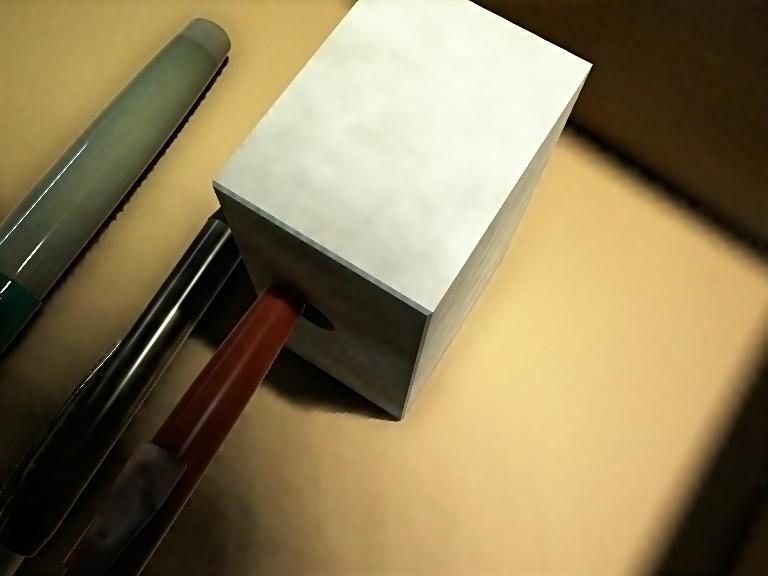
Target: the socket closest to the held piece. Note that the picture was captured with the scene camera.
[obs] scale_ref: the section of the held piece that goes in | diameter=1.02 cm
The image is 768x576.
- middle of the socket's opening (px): (306, 311)
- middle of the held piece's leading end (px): (288, 294)
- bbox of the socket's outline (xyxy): [278, 290, 335, 331]
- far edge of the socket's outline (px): (302, 316)
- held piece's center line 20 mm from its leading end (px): (225, 386)
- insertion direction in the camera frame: [0.54, -0.79, 0.30]
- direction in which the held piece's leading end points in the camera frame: [0.49, -0.79, 0.37]
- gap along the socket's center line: 0.8 mm
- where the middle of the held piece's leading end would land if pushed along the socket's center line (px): (290, 290)

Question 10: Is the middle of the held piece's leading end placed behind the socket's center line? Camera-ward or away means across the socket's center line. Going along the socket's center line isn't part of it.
no

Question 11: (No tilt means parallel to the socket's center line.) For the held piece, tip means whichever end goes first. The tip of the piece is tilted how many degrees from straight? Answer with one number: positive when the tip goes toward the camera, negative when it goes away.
-4°

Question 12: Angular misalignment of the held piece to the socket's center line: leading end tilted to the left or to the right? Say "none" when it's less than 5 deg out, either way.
none

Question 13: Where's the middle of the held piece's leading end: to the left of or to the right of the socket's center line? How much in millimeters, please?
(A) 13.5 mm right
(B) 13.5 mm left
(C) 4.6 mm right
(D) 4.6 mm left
D
